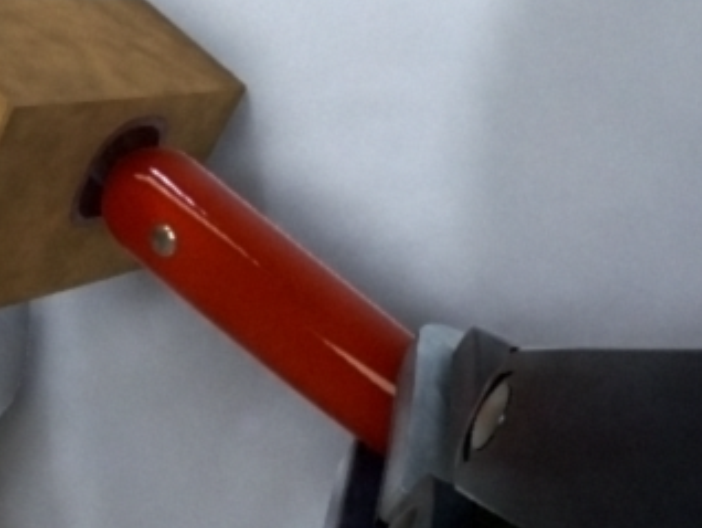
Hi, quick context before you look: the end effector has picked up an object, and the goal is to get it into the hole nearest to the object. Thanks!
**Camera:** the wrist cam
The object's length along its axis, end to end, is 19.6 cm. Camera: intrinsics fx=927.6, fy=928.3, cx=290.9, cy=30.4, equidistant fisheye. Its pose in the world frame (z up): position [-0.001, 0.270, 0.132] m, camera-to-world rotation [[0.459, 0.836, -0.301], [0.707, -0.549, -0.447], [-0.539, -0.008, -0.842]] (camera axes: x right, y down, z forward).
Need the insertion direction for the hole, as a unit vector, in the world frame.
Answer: [-0.92, -0.40, 0.00]
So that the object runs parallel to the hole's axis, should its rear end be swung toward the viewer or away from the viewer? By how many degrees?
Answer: away, 4°
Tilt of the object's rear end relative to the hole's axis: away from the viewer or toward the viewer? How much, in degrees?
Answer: toward, 4°
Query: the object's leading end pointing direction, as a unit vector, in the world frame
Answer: [-0.88, -0.48, -0.01]
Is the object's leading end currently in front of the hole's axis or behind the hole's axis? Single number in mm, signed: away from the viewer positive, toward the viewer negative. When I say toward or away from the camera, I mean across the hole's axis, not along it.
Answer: 0.1
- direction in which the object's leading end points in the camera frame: [-0.74, -0.47, 0.49]
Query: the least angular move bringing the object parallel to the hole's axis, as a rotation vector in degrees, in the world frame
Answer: [0, 1, -6]
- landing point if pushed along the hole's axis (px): (120, 172)
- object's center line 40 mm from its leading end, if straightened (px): (295, 343)
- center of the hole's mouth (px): (119, 172)
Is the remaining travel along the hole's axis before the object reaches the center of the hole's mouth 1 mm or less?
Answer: yes
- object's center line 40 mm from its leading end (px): (306, 324)
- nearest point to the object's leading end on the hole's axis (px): (119, 173)
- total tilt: 6°
